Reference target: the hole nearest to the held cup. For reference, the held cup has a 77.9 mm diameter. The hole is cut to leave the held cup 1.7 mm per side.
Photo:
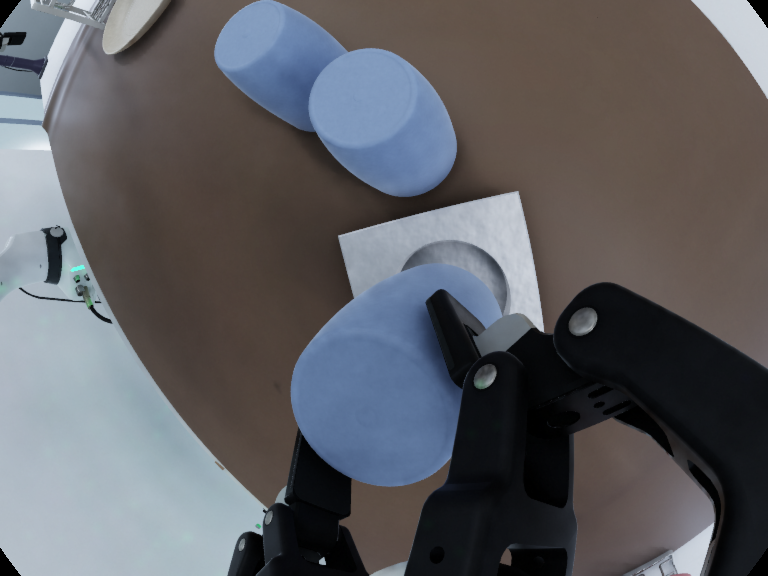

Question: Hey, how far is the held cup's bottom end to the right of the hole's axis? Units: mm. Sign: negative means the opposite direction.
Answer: -2.8
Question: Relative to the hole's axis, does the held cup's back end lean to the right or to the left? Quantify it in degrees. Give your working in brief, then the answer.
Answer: Leading end at x=436, y=330
50 mm back along its center line: x=414, y=358
If it were straight, that would be at x=424, y=366
The difference has a component of 12.0 px to the left
At about 2.29 px/mm, that's 12.0 / 2.29 = 5.2 mm
Its back end leans asin(5.2 / 50) = 6° that way, so its leading end points to the right
Answer: 6° left
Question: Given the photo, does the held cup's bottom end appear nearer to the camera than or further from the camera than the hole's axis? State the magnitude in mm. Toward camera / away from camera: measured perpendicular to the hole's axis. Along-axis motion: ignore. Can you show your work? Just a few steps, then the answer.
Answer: Leading end at x=436, y=330, hole at x=449, y=302
Gap along the axis ≈ 29.0 mm
Pushed straight in, it lands at x=440, y=316
Its miss has a component of 16.6 px further from the camera
Scale that way ≈ 1.46 px/mm
Offset = 16.6 / 1.46 = 11.4 mm
Answer: 11.4 mm further
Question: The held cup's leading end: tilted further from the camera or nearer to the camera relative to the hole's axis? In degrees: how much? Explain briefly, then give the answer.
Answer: Leading end at x=436, y=330
50 mm back along its center line: x=414, y=358
If it were straight, that would be at x=424, y=366
The difference has a component of 4.6 px nearer to the camera
At about 2.07 px/mm, that's 4.6 / 2.07 = 2.2 mm
Its back end leans asin(2.2 / 50) = 3° that way, so its leading end points further from the camera
Answer: 3° further
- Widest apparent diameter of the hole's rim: 121 px
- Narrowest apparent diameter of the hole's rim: 118 px
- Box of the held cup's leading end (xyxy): [374, 263, 503, 391]
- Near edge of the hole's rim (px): x=465, y=241
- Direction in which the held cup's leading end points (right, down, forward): [0.34, -0.11, 0.93]
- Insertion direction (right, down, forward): [0.26, -0.19, 0.95]
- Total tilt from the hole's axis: 7°
